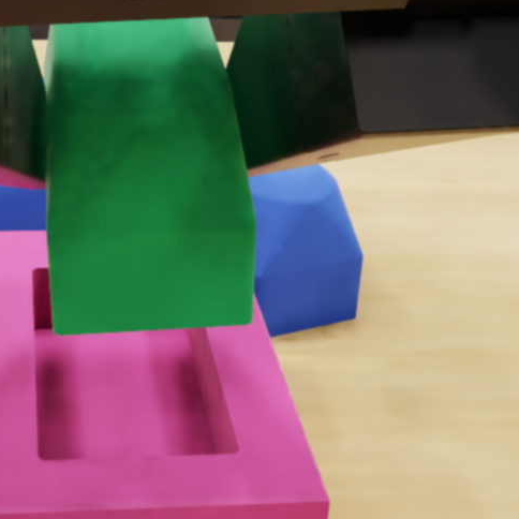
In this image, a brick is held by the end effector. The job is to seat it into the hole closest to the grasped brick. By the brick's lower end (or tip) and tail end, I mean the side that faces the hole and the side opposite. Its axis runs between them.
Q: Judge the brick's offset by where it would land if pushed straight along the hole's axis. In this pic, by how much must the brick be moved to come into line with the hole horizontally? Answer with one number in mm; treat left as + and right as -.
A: +2.2 mm
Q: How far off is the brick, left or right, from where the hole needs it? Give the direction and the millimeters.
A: 2.2 mm right
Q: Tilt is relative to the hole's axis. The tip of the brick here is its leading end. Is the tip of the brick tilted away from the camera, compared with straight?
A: Yes
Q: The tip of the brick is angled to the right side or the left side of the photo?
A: It is angled to the right side.
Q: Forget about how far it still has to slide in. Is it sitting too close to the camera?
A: Yes
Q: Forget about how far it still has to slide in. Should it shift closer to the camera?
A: No
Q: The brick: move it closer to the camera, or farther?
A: Farther
